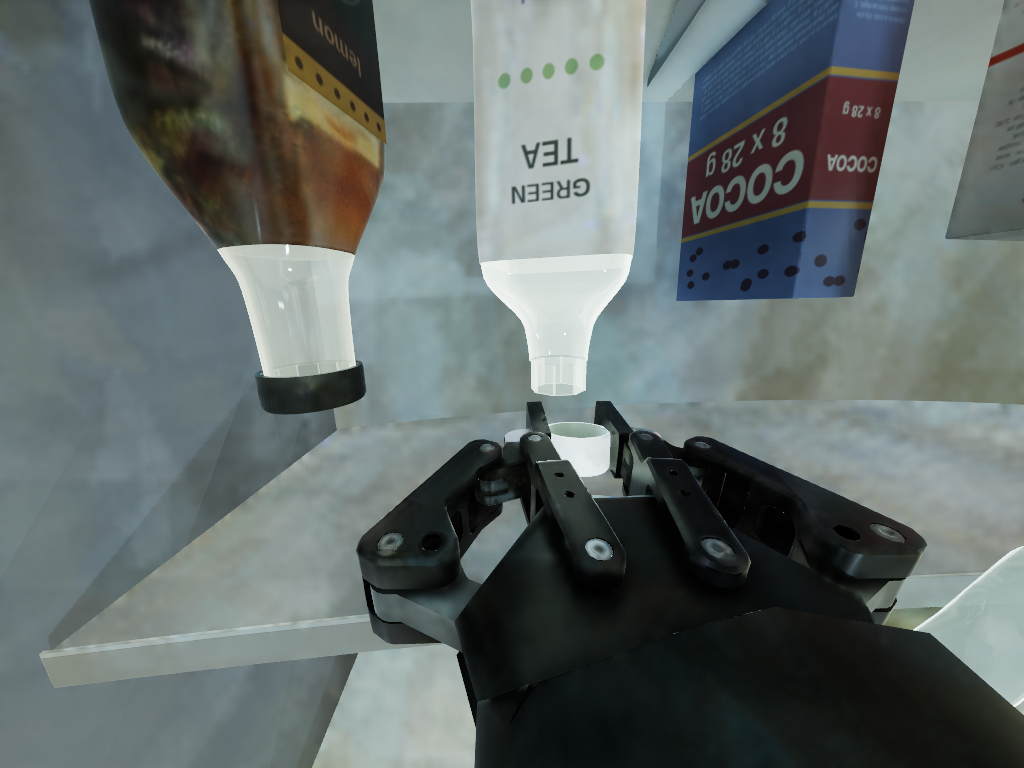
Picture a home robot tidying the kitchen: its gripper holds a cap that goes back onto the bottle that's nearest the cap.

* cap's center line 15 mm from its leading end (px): (575, 461)
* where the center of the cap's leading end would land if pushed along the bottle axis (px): (577, 392)
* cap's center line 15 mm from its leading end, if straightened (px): (575, 459)
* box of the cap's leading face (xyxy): [542, 421, 610, 439]
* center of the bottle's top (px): (557, 388)
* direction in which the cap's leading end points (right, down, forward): [-0.01, -0.99, -0.12]
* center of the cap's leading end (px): (576, 429)
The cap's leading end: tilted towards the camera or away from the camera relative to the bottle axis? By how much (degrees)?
away, 7°
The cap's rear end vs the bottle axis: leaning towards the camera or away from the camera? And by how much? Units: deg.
towards, 7°
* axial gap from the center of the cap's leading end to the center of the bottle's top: 17.6 mm
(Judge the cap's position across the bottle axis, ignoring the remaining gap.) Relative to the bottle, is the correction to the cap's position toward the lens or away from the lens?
Away from the lens
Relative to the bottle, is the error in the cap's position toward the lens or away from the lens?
Toward the lens
